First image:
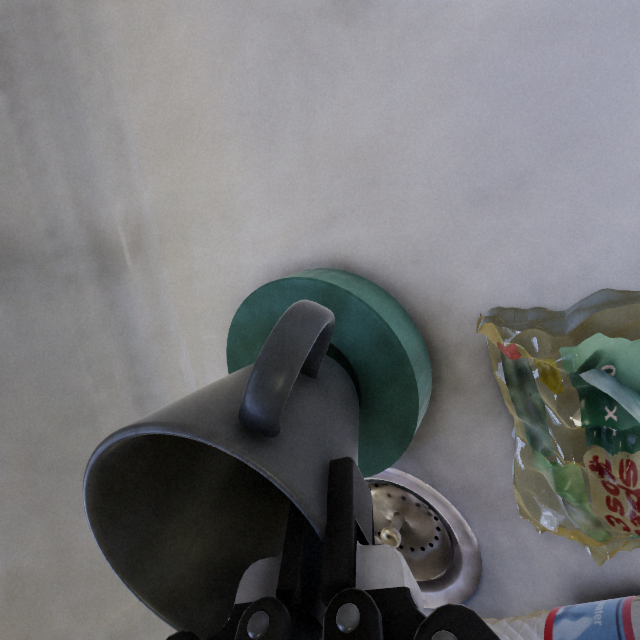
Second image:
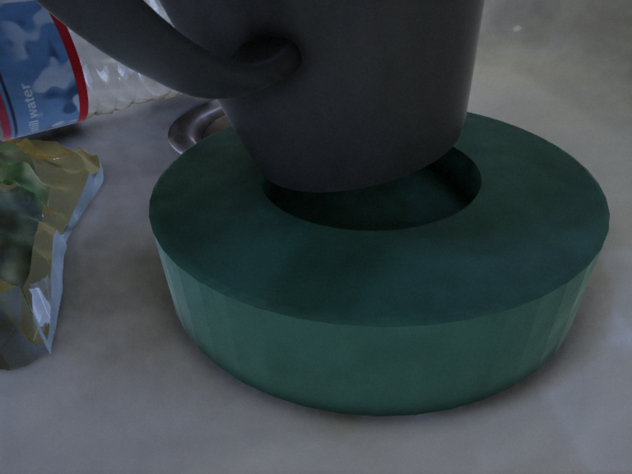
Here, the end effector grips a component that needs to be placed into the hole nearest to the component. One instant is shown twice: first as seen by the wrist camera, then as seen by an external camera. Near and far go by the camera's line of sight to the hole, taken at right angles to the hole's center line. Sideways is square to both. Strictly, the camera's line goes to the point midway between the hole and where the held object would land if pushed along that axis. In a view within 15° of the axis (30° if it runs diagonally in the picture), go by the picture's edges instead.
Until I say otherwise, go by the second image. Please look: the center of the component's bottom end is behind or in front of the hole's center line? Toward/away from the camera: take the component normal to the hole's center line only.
behind

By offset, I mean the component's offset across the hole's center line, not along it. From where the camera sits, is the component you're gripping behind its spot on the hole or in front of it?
Behind

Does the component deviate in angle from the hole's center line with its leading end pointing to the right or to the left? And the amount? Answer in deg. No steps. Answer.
11° right

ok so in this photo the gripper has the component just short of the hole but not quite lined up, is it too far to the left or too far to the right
too far to the left
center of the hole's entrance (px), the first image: [309, 385]
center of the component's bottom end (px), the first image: [307, 395]
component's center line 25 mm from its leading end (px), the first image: [290, 421]
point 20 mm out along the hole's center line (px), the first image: [290, 401]
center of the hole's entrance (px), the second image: [368, 170]
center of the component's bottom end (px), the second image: [357, 143]
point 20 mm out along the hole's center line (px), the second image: [370, 102]
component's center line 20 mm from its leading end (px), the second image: [344, 73]
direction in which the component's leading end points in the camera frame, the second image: [0.23, 0.81, 0.55]
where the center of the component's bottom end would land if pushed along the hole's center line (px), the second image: [357, 167]
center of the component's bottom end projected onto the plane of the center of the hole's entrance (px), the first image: [314, 389]

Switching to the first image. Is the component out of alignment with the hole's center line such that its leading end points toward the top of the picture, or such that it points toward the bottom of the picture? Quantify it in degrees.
8° up

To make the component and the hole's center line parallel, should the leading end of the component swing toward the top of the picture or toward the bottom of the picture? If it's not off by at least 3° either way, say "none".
down
